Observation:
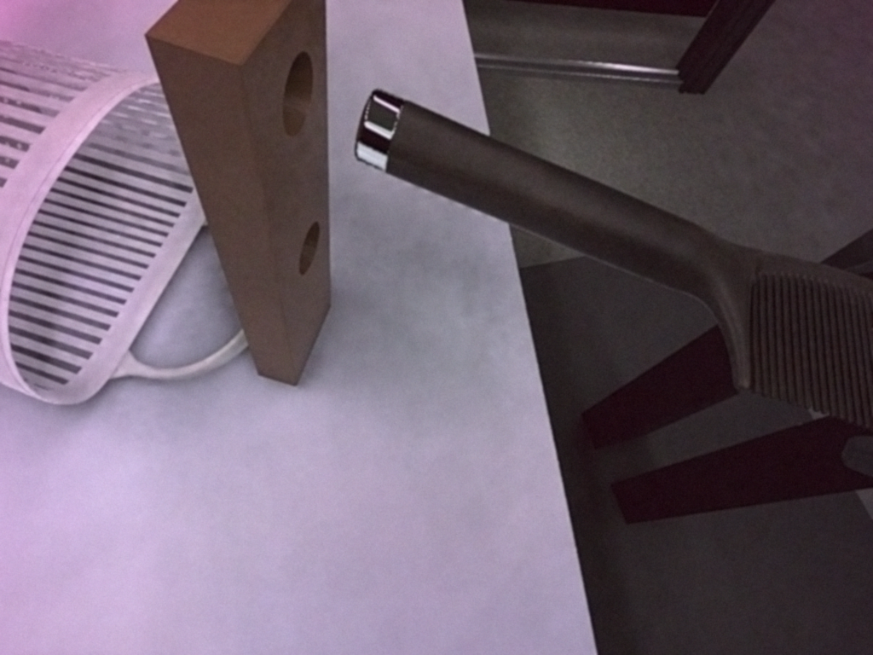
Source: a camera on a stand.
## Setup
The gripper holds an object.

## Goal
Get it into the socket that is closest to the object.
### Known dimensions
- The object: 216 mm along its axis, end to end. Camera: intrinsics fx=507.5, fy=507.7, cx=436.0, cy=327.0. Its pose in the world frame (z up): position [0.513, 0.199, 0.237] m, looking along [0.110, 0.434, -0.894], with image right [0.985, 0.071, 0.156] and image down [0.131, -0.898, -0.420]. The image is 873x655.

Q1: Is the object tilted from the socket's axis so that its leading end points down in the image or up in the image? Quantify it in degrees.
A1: up, 3 degrees
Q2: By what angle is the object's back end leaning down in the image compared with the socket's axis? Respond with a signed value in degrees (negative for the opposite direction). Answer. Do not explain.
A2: 3
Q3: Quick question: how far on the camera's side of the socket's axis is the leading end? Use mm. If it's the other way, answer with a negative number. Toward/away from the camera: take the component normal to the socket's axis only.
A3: -1
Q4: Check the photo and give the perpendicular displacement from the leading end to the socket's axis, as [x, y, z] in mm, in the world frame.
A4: [0.0, 0.2, 2.3]
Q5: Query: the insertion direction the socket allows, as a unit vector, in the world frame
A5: [-0.98, 0.18, 0.00]
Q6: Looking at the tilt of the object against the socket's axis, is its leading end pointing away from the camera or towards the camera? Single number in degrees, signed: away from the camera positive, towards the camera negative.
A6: -3
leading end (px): [363, 123]
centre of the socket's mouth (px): [298, 95]
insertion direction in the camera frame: [-0.96, -0.29, -0.03]
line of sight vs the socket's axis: 71 degrees
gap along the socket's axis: 17 mm
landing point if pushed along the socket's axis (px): [299, 103]
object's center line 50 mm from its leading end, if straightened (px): [547, 182]
